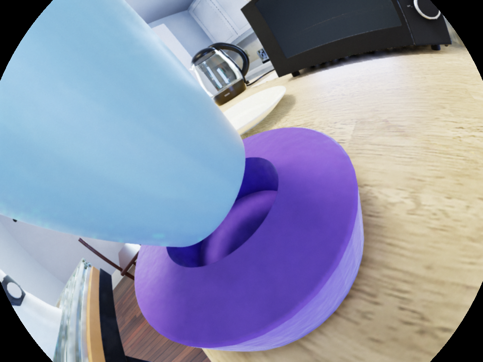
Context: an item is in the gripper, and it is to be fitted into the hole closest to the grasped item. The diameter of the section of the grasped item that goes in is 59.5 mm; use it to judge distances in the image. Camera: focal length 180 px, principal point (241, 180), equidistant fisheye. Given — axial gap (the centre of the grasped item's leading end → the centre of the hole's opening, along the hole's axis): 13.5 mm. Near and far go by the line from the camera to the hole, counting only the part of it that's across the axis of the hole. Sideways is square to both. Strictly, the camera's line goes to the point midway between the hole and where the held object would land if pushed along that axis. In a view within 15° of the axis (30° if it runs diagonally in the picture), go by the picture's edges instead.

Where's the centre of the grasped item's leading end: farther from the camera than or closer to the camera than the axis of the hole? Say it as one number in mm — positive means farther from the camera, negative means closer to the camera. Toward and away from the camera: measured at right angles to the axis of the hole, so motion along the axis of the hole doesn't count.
0

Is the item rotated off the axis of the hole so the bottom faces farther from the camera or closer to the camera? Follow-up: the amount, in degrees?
farther, 14.4°

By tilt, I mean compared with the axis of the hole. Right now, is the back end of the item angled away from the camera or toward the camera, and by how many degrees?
Toward the camera, 14.4 degrees

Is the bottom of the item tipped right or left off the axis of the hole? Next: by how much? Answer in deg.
right, 16.8°

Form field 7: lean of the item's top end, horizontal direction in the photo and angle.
Left, 16.8°

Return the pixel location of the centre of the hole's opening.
(214, 203)

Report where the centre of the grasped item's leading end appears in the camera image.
(194, 182)

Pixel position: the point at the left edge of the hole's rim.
(166, 249)

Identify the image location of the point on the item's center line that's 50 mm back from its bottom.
(79, 117)

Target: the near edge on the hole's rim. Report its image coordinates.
(248, 238)

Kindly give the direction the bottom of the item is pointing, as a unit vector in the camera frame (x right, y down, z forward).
[0.59, 0.39, 0.71]

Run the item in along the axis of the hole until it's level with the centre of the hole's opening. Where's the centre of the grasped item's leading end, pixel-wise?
(214, 203)

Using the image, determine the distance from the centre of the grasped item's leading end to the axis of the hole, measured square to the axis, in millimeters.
0 mm
